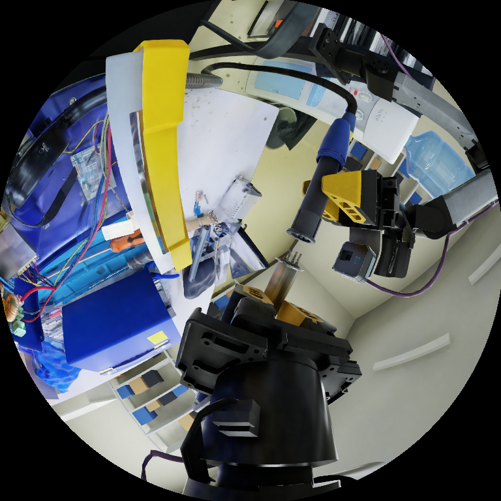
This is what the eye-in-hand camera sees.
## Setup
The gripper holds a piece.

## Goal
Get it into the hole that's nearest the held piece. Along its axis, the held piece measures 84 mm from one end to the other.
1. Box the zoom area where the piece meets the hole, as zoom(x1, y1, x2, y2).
zoom(250, 210, 350, 310)
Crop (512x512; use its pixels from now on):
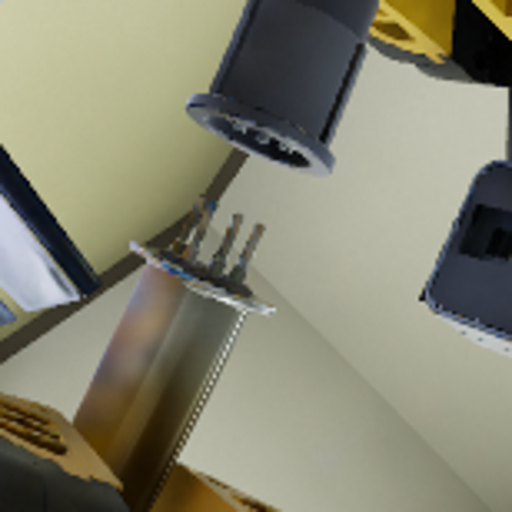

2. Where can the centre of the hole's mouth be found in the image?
(257, 142)

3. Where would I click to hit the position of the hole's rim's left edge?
(205, 118)

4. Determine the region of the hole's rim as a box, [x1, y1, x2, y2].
[206, 116, 309, 167]

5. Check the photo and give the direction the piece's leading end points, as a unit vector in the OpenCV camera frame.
[0.41, -0.91, -0.09]

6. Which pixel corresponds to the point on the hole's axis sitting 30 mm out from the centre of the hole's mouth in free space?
(190, 290)

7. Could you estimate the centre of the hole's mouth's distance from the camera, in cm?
16.7 cm

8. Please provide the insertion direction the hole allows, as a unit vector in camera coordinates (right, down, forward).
[0.43, -0.90, -0.01]

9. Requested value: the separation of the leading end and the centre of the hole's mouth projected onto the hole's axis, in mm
14

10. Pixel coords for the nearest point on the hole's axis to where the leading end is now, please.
(227, 210)

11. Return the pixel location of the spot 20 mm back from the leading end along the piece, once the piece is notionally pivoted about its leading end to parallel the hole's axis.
(186, 312)

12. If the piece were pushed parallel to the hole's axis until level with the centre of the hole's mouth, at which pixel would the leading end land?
(264, 140)

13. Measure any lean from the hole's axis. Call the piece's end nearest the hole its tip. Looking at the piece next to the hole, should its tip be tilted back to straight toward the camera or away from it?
Its tip should be tilted back away from the camera.

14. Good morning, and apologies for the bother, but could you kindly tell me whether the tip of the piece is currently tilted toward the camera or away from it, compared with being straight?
Toward

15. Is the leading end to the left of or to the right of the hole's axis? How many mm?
1 mm right

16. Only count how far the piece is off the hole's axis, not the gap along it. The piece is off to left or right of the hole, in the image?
Right

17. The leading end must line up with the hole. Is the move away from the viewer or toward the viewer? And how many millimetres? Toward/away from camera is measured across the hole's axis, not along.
Hard to tell from this view: somewhere between 2 mm toward and 12 mm away. A closer look or another angle would help.
